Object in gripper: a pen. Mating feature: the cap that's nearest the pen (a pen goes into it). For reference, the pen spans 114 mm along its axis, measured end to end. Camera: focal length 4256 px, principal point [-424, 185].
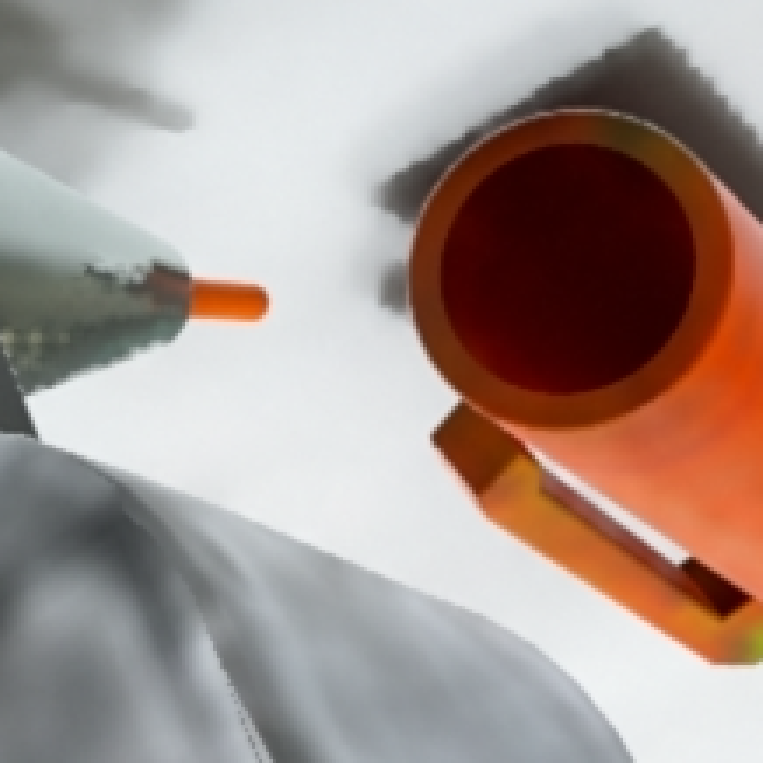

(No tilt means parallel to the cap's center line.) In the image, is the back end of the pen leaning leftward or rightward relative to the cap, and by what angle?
Leftward, 9°
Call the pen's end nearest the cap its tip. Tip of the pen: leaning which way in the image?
Right
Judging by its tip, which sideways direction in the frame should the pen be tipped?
Left
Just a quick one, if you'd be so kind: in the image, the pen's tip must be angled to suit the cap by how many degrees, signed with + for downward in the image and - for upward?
+9°
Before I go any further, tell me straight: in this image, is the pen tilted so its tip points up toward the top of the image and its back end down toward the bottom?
Yes
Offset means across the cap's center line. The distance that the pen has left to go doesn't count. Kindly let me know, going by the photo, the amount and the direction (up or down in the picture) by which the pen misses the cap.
Down, 4 mm
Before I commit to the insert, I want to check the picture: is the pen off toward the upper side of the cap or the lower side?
It's off toward the lower side in the picture.
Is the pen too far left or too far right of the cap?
left
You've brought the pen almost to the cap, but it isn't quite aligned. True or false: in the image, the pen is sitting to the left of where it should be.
True
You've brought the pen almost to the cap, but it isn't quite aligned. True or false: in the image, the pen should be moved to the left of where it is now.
False
